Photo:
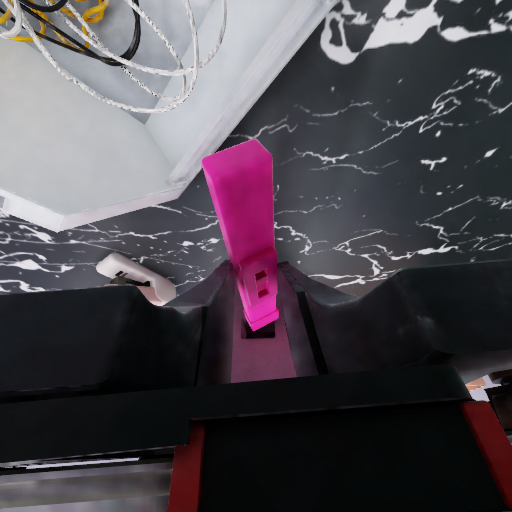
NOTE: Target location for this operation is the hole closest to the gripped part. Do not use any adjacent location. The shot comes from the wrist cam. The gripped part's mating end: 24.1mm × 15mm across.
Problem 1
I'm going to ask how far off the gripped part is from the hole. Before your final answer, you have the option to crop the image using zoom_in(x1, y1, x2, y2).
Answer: zoom_in(210, 250, 330, 370)
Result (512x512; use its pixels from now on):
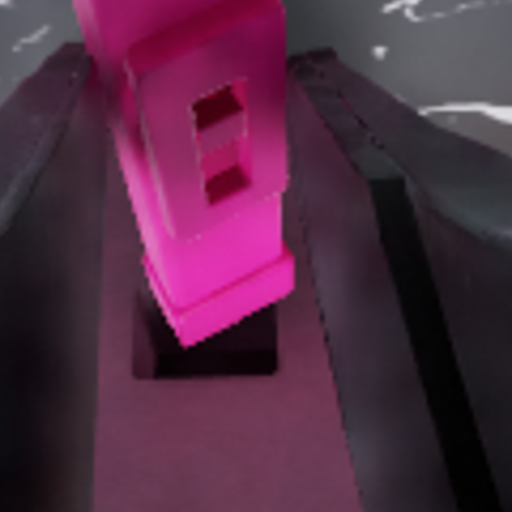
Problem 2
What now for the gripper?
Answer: Swing the gripped part's tail end 6° farther from the camera, pivoting on its leading end. Roll it 28° clockwise, as seen from its tail end. Move the gripped part 5 mm left and 4 mm closer to the camera. Then slide it straight in.
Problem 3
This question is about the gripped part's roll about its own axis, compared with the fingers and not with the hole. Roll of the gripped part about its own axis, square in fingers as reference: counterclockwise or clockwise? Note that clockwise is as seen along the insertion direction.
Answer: Counterclockwise
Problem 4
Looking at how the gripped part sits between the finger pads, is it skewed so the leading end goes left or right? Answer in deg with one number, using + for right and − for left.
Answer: 2
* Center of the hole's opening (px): (204, 330)
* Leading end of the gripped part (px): (222, 287)
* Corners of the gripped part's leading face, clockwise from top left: (148, 283), (257, 226), (296, 290), (184, 351)
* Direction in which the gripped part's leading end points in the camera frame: [0.07, 0.54, 0.84]
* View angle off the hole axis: 24°
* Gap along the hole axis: 8 mm
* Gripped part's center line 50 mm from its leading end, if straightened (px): (196, 144)
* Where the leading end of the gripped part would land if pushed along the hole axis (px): (225, 304)
